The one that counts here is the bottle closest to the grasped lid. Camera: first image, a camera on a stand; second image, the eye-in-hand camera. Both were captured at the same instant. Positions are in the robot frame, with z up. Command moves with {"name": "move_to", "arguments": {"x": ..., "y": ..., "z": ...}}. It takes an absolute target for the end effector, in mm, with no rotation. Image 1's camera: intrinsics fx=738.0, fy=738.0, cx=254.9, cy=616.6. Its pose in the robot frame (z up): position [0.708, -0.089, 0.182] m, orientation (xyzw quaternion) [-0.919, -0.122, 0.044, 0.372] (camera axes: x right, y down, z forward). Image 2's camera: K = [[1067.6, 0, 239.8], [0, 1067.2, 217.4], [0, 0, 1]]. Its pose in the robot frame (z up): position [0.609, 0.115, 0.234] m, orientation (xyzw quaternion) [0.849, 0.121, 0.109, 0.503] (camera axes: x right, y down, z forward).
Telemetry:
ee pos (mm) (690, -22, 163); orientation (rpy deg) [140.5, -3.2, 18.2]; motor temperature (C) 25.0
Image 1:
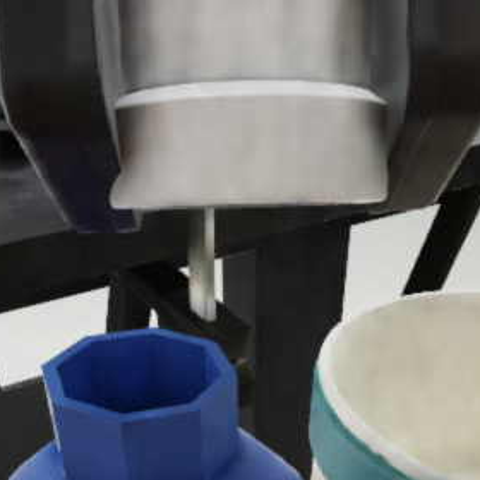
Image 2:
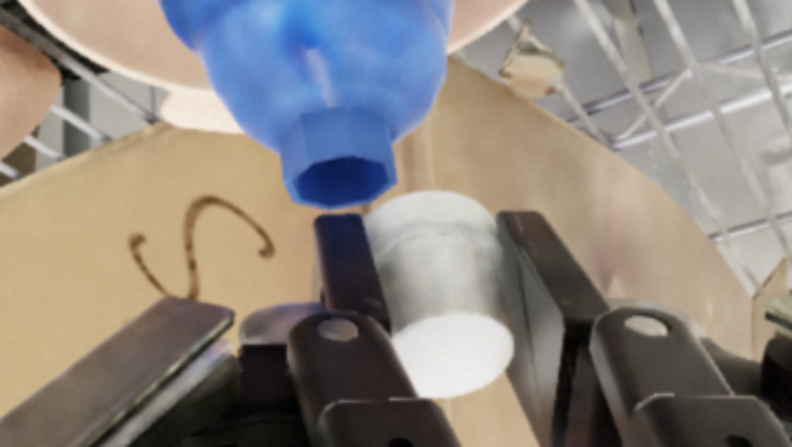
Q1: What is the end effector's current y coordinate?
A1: -22
